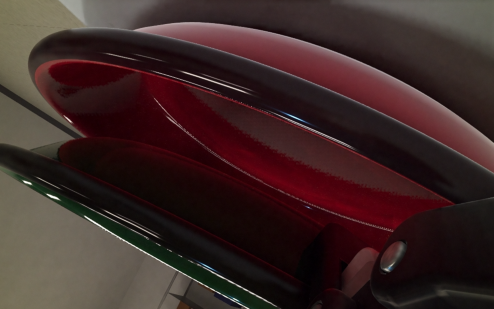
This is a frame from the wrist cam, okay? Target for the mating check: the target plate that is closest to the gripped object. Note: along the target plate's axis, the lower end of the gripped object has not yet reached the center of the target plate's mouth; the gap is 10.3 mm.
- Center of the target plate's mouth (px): (275, 217)
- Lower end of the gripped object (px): (245, 229)
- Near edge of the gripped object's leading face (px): (258, 184)

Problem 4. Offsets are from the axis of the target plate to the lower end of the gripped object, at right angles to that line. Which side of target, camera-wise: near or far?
Far.

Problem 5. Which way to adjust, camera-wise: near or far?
Near.
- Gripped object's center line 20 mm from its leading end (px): (227, 265)
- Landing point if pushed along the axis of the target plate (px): (253, 211)
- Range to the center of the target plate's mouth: 19.1 cm
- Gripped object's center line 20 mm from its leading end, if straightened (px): (228, 265)

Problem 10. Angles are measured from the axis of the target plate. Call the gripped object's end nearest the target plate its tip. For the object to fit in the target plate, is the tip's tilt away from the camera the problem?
Yes

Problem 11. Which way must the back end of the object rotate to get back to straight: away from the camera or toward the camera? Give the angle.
Away from the camera, 5°

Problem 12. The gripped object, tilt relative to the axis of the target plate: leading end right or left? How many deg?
1° right

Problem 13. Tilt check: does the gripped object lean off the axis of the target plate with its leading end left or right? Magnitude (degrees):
1° right
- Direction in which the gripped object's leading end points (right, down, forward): [0.45, -0.83, 0.34]
